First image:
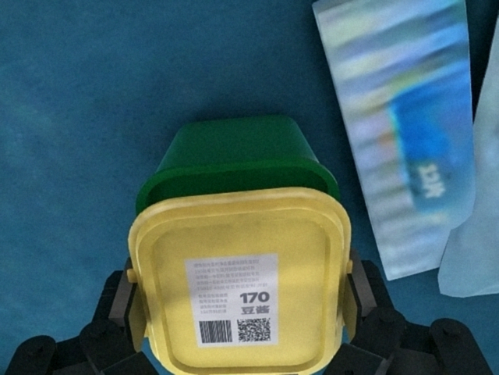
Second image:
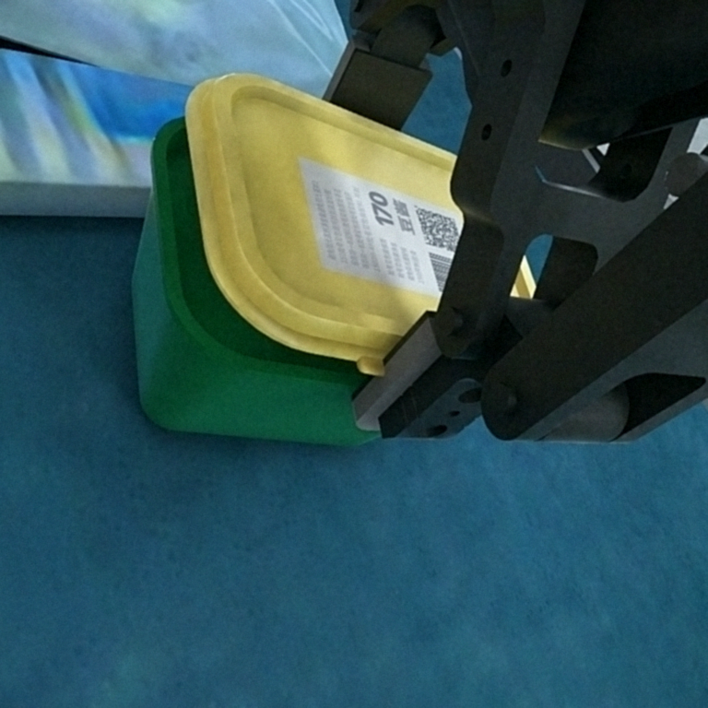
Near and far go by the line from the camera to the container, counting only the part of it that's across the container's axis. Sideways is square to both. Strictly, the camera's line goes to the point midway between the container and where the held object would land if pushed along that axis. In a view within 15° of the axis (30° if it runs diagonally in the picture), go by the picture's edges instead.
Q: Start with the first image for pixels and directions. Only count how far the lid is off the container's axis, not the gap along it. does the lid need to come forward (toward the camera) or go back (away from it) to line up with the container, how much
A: forward, 4.5 mm
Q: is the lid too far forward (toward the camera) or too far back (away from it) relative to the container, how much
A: too far back, 4.5 mm
